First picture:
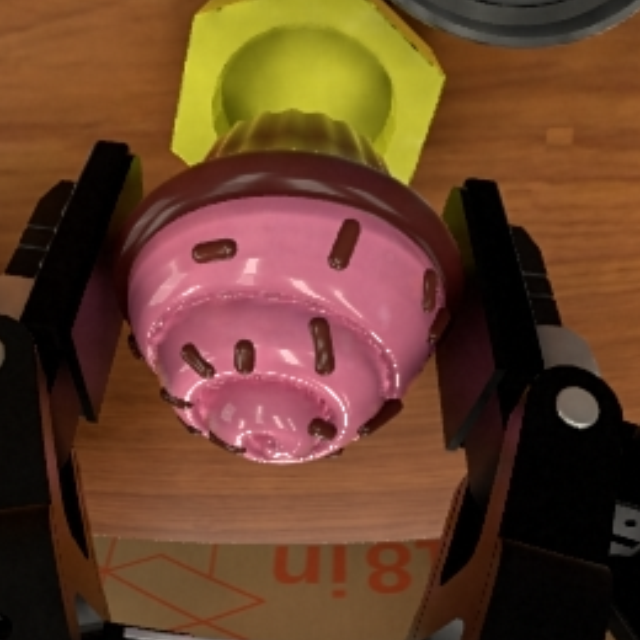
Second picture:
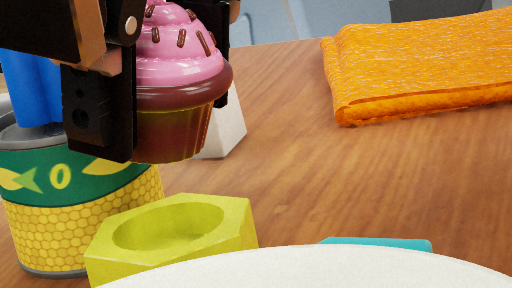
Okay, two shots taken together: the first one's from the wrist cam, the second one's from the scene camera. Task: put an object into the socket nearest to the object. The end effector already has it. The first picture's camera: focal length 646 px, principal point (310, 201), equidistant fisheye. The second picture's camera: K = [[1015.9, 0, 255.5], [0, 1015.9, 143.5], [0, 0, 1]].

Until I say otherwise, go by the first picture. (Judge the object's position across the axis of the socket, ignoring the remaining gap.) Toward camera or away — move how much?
2 mm toward the camera.

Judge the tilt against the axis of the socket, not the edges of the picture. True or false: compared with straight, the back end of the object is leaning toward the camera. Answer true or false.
false

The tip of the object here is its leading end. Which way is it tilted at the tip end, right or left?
left
